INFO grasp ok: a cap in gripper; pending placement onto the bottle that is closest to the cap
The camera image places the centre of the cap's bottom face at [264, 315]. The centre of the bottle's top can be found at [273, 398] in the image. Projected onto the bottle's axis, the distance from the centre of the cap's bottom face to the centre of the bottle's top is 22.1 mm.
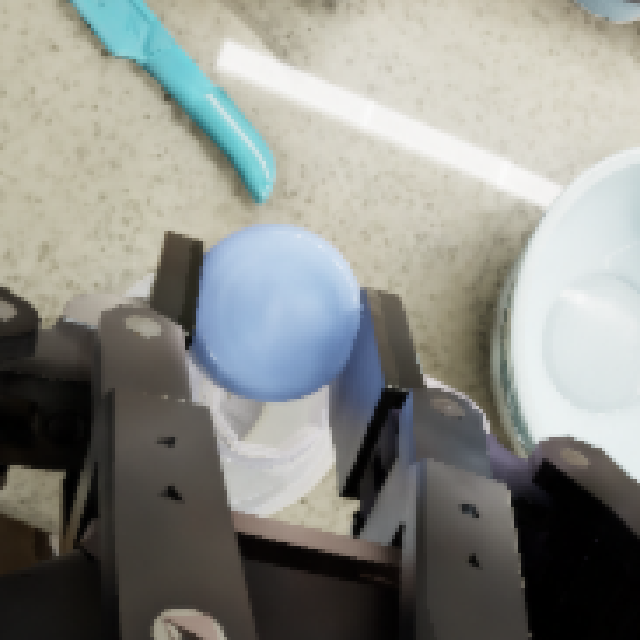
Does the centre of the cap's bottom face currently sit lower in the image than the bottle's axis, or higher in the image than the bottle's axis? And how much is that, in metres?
higher, 0.0163 m
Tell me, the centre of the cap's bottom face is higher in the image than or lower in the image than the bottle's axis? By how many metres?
higher, 0.0163 m
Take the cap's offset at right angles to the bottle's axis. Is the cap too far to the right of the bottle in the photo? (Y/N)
N
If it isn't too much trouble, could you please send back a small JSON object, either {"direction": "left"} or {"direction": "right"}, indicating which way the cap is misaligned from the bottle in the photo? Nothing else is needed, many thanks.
{"direction": "left"}
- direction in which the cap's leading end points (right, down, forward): [-0.18, 0.19, 0.97]
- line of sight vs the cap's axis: 8°
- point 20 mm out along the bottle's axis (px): [293, 401]
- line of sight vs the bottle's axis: 11°
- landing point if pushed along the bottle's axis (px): [245, 320]
